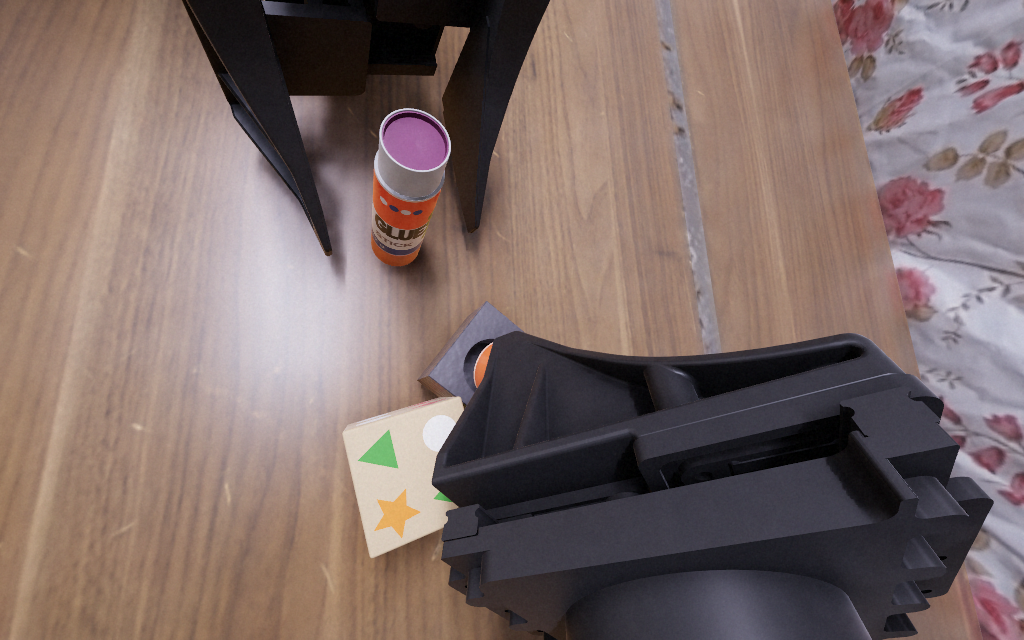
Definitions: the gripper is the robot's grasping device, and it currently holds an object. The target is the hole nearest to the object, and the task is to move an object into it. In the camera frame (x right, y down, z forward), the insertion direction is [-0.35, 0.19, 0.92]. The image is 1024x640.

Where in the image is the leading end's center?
(497, 368)

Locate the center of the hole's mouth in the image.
(492, 368)

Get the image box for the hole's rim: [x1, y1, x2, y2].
[463, 338, 520, 398]

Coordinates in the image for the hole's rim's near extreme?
(464, 375)

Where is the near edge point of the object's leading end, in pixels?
(473, 378)

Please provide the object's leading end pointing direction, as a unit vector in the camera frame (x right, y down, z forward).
[-0.64, -0.17, 0.75]

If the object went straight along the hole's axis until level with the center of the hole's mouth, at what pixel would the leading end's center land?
(492, 370)

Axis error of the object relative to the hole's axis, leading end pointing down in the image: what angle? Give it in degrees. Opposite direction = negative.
-24

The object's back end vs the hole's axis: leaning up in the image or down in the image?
down

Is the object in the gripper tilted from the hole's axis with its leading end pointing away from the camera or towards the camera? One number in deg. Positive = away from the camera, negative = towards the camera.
-17

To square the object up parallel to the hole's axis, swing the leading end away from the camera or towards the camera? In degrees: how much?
17° away
